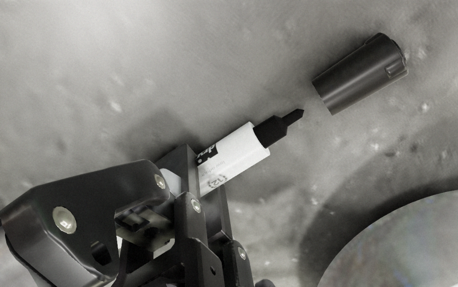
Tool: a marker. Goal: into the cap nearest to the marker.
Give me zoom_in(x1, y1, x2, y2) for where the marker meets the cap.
zoom_in(230, 30, 340, 140)
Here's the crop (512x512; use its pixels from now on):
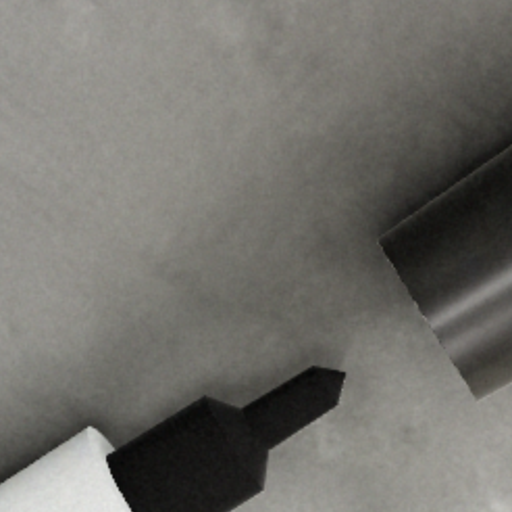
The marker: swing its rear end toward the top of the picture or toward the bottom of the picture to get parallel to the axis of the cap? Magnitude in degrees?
0°
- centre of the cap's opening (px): x=426, y=321
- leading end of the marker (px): x=346, y=372
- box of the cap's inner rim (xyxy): [393, 267, 460, 374]
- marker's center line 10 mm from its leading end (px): x=245, y=436
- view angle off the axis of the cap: 90°
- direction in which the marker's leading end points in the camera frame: [0.82, -0.52, -0.21]
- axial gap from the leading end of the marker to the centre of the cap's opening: 7.8 mm
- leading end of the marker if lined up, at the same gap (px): x=346, y=370
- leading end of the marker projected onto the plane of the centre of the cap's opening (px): x=427, y=322
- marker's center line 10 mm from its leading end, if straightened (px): x=245, y=435
